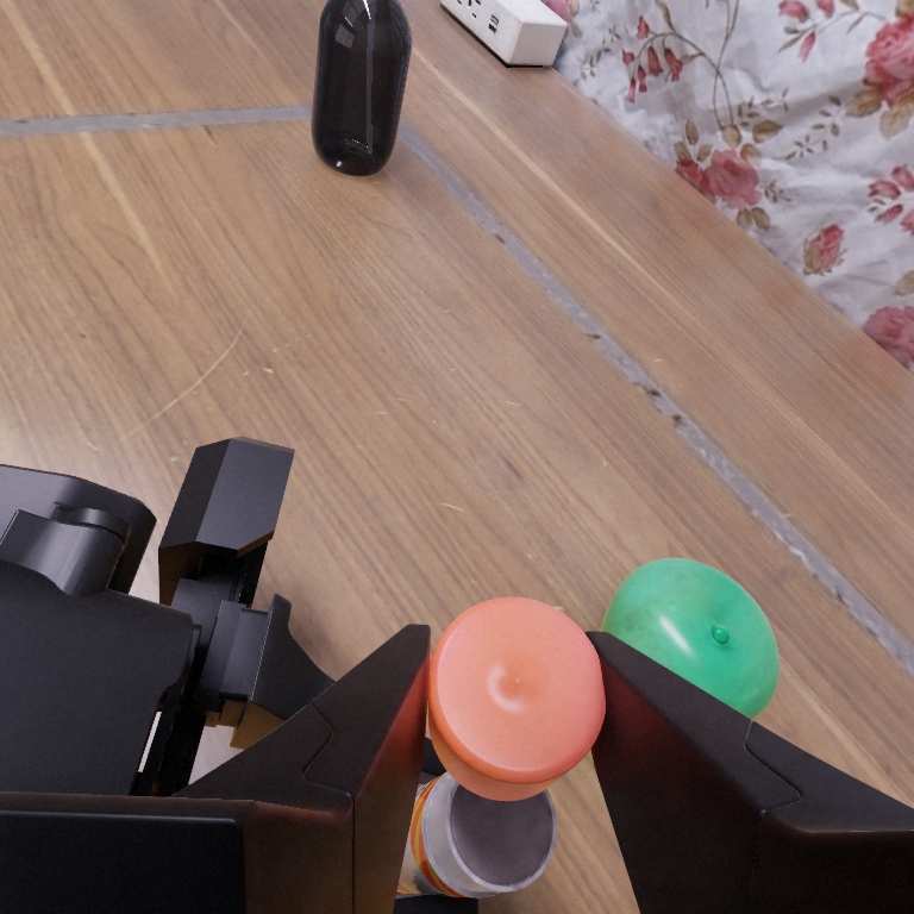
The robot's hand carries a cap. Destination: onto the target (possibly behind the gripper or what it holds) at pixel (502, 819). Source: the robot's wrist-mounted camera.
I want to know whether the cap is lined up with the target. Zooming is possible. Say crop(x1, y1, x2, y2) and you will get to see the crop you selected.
crop(260, 424, 750, 914)
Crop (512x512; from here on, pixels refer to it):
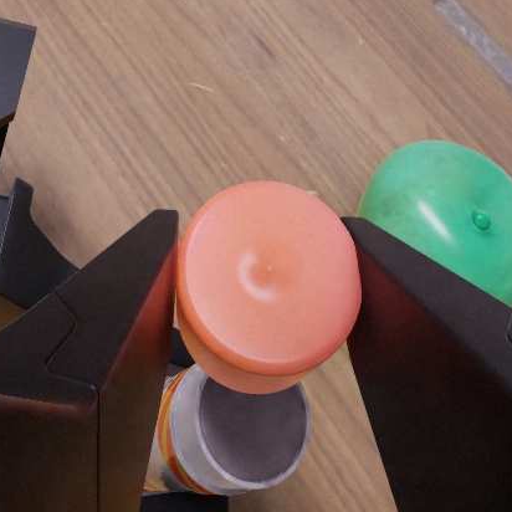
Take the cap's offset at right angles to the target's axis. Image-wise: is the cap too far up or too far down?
Too far up
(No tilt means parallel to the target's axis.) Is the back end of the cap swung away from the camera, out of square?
No
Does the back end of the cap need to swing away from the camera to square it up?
Yes
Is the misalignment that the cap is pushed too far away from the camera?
No
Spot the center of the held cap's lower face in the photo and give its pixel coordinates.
(254, 304)
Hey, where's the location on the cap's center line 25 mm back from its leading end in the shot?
(270, 268)
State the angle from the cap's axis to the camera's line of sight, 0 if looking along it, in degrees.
12 degrees
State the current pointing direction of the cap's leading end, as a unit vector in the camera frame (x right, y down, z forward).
[-0.02, 0.56, 0.83]
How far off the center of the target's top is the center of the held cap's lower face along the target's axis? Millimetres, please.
28.4 mm
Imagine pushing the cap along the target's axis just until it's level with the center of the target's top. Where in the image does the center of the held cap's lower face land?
(210, 334)
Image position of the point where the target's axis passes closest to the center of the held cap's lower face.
(310, 399)
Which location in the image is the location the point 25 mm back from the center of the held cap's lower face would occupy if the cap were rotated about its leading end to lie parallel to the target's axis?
(311, 266)
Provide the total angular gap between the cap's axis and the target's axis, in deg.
14 degrees
